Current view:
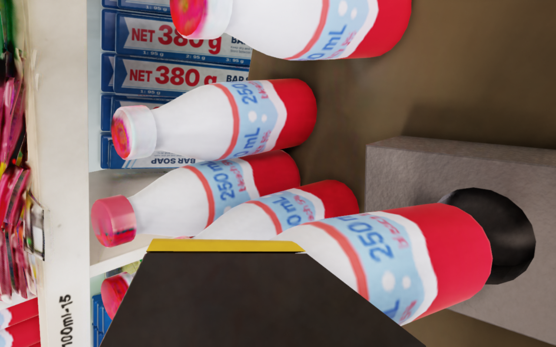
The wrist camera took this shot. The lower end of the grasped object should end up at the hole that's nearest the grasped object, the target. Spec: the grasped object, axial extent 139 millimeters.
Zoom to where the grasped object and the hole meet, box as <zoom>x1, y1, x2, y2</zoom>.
<zoom>276, 67, 556, 347</zoom>
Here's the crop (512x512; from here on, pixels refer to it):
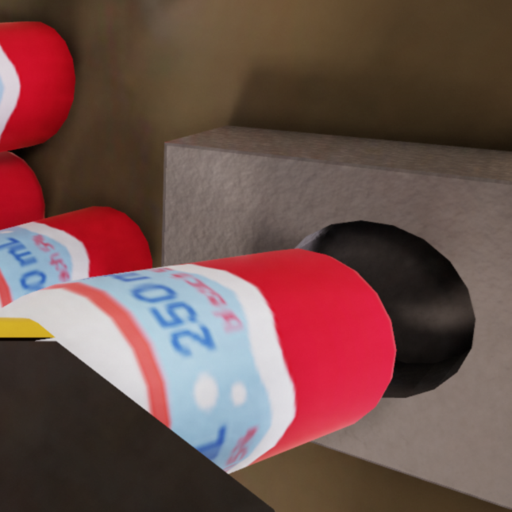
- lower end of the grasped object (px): (311, 335)
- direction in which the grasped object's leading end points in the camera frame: [0.79, -0.04, 0.61]
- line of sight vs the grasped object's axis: 34°
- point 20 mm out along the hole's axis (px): (338, 334)
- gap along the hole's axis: 8.3 mm
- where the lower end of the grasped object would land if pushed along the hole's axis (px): (323, 325)
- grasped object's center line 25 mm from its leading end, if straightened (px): (268, 369)
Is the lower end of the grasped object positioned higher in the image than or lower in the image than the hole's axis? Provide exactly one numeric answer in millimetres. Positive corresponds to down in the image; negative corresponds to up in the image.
7.3
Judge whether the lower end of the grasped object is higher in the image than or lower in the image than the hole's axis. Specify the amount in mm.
lower, 7.3 mm
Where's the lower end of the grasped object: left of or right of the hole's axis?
left
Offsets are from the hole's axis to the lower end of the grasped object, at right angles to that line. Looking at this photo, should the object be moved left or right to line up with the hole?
It should be moved right.
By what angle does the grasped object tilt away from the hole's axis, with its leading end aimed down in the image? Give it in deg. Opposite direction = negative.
6
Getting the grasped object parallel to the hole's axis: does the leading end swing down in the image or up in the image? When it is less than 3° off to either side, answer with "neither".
up
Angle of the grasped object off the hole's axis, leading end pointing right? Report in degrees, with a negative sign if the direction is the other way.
11
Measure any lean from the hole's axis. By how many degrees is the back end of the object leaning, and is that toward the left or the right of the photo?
11°, toward the left.
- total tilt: 13°
